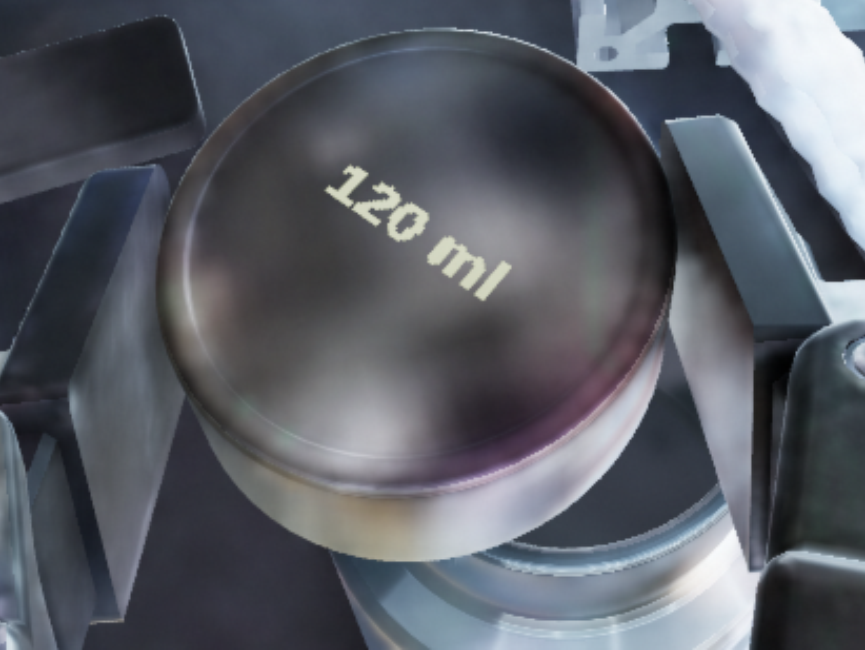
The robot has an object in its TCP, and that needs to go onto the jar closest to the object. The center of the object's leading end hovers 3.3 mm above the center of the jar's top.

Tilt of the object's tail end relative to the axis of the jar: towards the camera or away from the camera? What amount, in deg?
Away, 1°
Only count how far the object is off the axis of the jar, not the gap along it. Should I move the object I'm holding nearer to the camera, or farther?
I should move it nearer.
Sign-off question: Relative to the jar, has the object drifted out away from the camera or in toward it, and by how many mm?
Out away from the camera, 1 mm
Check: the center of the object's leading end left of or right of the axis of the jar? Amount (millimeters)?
Left, 14 mm
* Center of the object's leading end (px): (427, 314)
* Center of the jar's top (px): (568, 336)
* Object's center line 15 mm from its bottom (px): (417, 237)
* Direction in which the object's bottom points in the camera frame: [0.05, 0.64, 0.77]
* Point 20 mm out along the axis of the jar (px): (573, 238)
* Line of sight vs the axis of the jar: 26°
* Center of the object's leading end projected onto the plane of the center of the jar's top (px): (429, 329)
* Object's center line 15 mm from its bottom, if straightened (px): (417, 240)
